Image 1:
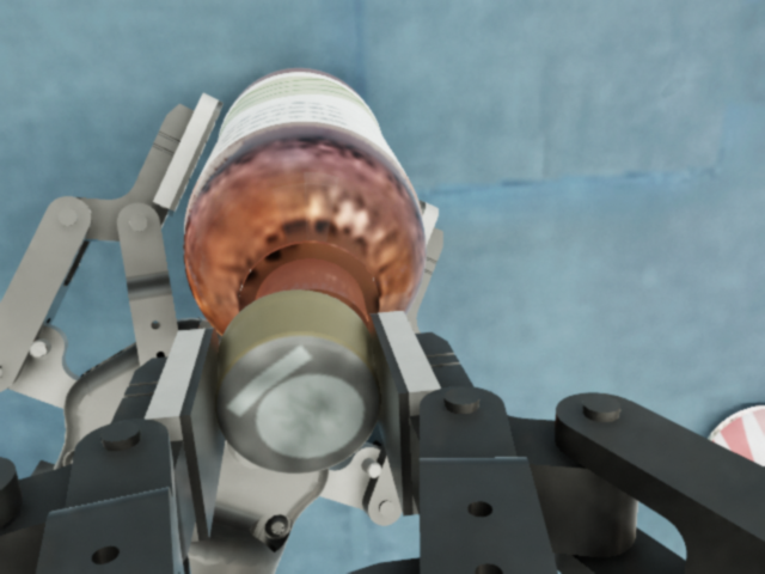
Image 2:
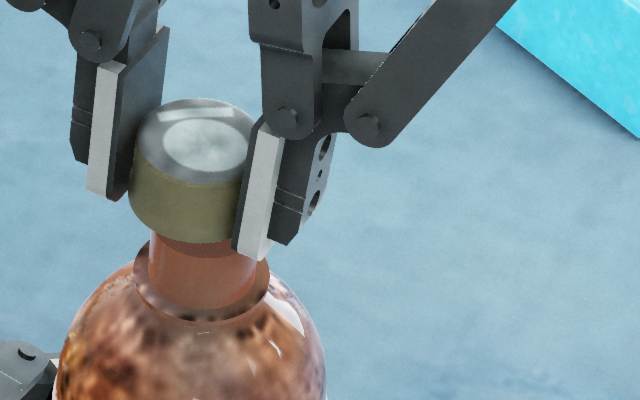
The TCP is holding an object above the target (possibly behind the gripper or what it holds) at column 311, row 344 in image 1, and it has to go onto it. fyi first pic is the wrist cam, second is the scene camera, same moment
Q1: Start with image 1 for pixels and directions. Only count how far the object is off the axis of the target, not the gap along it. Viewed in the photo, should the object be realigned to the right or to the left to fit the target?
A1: Right

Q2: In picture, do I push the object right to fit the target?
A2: Yes

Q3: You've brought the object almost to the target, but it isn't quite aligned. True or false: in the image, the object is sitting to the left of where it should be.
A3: True
